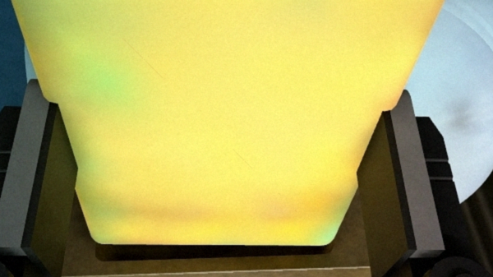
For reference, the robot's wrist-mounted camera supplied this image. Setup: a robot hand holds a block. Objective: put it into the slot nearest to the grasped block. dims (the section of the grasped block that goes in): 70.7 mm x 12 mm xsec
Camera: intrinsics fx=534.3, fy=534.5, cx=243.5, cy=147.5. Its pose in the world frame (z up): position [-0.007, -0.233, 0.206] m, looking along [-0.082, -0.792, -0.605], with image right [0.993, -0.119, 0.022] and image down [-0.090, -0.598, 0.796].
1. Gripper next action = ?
Tilt the block's back end 6 degrees left, pivoting on its leading end. Then guide it straight in.

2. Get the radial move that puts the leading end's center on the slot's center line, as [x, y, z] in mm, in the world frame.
[-0.2, 0.0, -0.1]

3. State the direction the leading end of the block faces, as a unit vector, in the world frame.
[-0.20, -0.98, -0.01]

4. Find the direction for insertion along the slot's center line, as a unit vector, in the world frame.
[-0.09, -1.00, 0.00]

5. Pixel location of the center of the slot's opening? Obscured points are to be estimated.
(214,237)

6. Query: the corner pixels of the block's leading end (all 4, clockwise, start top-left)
(99,212), (324,215), (328,248), (94,246)

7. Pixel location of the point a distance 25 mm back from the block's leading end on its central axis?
(217,184)

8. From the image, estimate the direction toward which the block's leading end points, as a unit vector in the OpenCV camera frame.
[-0.08, 0.60, 0.80]

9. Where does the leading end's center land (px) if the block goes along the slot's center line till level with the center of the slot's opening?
(215,237)
